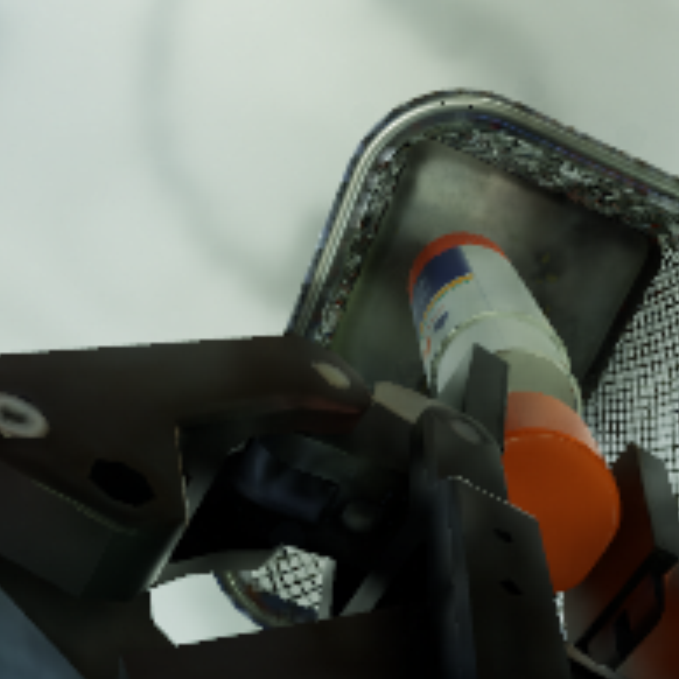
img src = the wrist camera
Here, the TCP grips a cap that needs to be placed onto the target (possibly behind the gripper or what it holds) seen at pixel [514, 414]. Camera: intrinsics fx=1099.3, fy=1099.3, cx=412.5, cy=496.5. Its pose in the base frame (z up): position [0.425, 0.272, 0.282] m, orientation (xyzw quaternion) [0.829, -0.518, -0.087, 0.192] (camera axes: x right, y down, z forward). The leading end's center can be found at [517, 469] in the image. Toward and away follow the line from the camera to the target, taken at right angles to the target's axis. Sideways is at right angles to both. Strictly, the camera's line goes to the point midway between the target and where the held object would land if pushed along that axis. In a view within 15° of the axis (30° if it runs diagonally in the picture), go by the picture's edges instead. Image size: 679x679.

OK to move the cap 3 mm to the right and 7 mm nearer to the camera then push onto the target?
Not yet. Swing the cap's tail end 7 degrees further from the camera, pivoting on its leading end. Then make that move, and slide it straight on.

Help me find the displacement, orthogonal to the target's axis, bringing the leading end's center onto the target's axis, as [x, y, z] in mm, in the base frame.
[6.6, 3.3, 0.0]

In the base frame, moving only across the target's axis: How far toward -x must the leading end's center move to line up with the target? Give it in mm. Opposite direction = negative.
-7

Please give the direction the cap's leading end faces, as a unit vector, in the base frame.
[-0.06, -0.11, -0.99]

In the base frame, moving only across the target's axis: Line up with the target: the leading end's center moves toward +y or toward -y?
+y

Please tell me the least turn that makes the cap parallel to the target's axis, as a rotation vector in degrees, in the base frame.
[6, -4, 0]
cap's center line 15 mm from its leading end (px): [525, 496]
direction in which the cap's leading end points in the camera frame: [0.01, -0.31, 0.95]
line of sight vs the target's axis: 22 degrees
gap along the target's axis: 7 mm
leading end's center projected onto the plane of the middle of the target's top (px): [512, 454]
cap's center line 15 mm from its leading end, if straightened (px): [531, 505]
